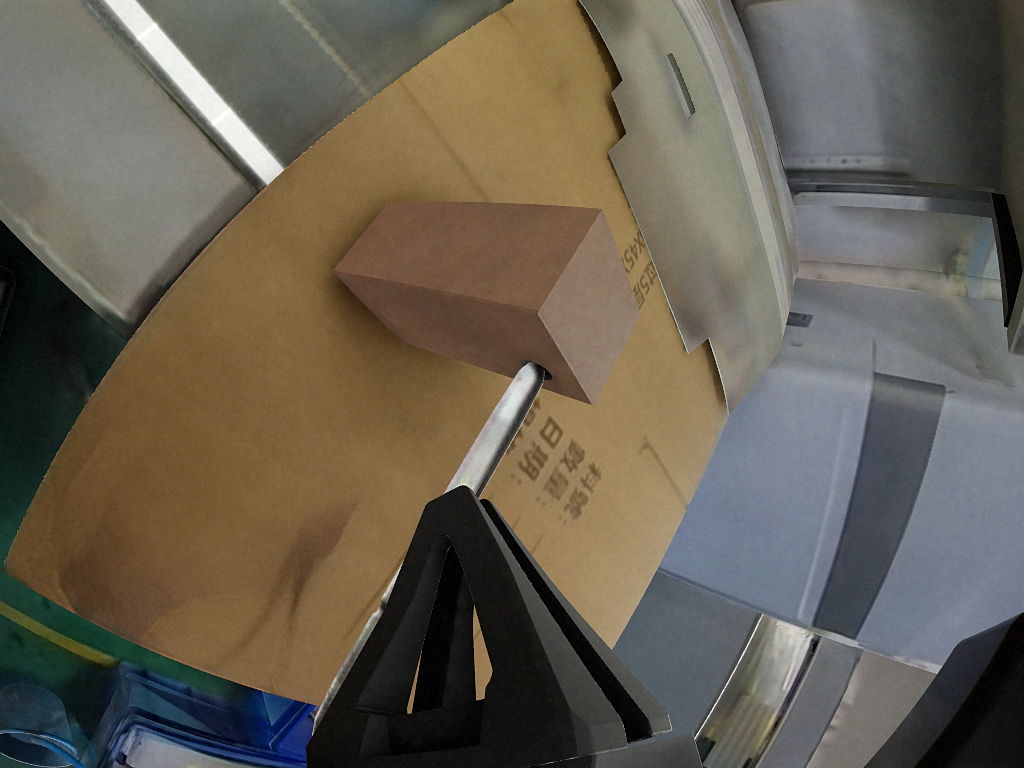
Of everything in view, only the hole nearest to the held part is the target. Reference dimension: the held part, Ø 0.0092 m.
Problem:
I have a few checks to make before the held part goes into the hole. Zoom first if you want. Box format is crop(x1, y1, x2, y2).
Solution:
crop(460, 320, 610, 470)
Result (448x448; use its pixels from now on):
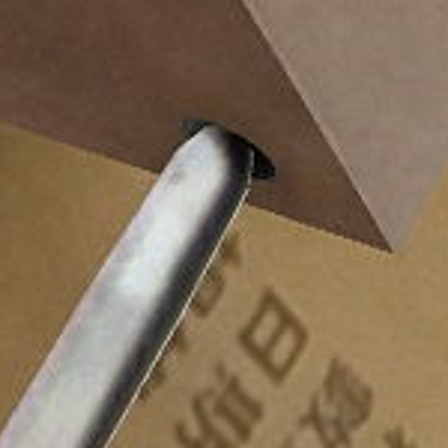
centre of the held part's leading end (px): (230, 139)
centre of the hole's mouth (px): (230, 150)
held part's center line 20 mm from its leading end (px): (134, 303)
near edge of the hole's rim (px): (239, 135)
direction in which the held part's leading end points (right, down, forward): [0.49, -0.82, 0.30]
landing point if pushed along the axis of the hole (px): (237, 127)
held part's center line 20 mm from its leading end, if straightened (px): (133, 303)
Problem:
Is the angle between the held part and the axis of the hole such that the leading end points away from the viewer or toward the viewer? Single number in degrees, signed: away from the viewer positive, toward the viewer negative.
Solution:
1
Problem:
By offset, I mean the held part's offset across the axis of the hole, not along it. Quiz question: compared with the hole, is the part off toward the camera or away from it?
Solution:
Toward it
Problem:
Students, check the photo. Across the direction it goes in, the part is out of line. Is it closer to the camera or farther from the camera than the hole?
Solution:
Closer
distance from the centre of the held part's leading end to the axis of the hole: 7 mm
